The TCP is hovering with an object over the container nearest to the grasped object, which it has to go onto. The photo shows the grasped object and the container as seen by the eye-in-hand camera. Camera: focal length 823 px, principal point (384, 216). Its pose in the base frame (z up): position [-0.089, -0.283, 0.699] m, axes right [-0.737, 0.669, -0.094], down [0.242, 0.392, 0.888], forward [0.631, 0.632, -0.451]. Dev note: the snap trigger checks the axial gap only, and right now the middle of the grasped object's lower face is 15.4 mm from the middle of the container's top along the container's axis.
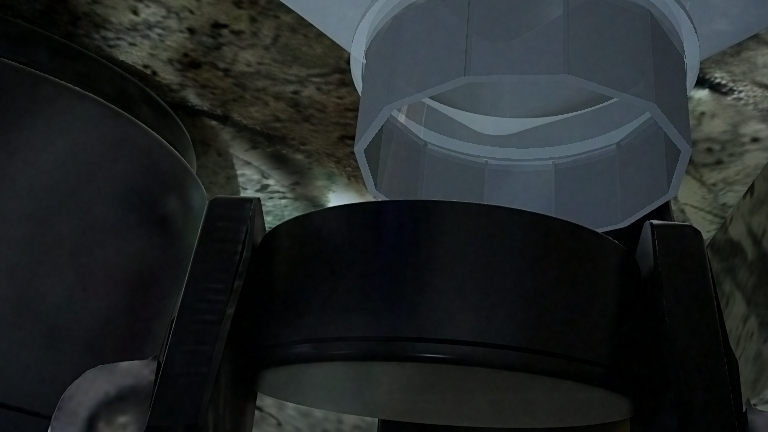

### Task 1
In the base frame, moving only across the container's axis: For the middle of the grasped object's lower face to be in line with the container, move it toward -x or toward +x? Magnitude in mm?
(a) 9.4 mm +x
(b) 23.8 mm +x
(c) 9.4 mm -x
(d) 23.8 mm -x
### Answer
c

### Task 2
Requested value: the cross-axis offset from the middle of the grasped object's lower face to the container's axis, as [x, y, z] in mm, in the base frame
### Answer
[-9.4, 4.0, 0.0]

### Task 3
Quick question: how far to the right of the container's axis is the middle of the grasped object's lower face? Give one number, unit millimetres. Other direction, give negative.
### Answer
-9.9

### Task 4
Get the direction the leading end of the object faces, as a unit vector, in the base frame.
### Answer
[-0.06, -0.09, -0.99]

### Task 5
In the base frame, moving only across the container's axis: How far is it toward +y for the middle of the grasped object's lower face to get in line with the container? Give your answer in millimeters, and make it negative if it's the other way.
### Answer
4.0

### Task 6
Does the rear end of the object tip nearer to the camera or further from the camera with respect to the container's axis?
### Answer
further

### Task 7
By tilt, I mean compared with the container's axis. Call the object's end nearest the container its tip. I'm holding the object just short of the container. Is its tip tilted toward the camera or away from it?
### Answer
Toward the camera.

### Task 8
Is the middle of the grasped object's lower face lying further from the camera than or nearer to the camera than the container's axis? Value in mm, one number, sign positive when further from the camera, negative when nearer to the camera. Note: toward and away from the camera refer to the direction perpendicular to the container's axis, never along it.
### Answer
2.5

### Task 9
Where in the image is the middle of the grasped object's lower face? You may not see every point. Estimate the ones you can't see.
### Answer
(446, 269)

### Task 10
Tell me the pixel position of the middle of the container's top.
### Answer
(517, 172)

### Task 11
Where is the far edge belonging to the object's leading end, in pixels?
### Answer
(450, 316)

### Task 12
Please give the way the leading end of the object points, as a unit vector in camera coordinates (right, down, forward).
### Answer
[0.08, -0.93, 0.35]

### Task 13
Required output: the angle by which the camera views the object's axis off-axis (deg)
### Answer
73 deg

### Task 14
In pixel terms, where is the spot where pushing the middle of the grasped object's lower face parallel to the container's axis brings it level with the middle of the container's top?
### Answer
(452, 178)

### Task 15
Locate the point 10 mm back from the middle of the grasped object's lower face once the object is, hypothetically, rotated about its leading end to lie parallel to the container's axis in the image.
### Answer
(442, 334)
